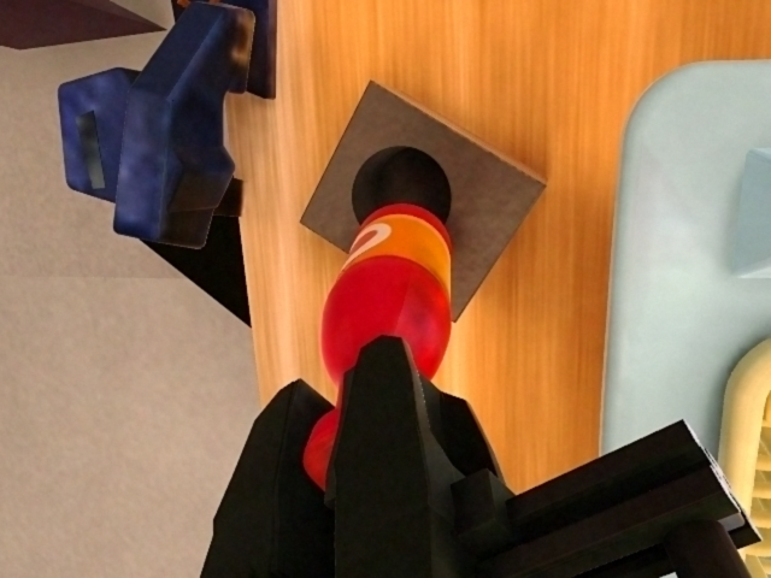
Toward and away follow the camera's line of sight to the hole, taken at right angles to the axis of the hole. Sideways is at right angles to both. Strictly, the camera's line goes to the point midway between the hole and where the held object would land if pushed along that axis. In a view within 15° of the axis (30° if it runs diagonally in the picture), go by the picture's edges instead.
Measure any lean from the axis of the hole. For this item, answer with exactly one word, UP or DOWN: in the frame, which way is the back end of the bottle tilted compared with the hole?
DOWN

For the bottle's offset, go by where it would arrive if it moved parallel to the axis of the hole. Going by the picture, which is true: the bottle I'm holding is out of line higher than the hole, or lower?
lower

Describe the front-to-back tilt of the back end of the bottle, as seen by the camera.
Leaning toward the camera
